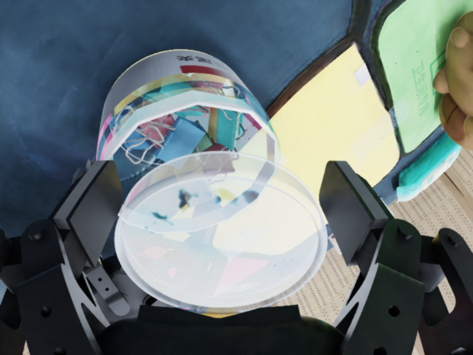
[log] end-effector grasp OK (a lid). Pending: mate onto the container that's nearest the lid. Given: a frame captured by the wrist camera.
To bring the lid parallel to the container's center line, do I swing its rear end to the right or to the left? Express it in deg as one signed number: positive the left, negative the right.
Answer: -14
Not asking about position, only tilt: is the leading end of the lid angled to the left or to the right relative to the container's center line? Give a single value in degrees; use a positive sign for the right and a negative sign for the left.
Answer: 14
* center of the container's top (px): (195, 183)
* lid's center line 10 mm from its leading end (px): (221, 259)
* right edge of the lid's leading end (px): (321, 226)
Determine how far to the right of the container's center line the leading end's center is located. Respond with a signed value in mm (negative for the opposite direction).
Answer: 2.7
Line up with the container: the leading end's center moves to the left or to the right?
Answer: left
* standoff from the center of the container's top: 29.1 mm
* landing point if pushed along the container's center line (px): (205, 200)
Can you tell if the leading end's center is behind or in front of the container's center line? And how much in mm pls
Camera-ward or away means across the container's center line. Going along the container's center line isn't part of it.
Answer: behind, 16.7 mm
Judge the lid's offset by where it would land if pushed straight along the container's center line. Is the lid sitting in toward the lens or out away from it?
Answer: out
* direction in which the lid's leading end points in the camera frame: [-0.05, -0.52, 0.86]
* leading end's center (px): (221, 244)
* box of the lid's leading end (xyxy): [120, 150, 321, 297]
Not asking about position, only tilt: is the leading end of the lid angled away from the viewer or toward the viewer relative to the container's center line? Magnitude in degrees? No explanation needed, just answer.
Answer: away, 20°
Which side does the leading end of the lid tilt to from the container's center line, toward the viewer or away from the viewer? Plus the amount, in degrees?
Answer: away, 20°
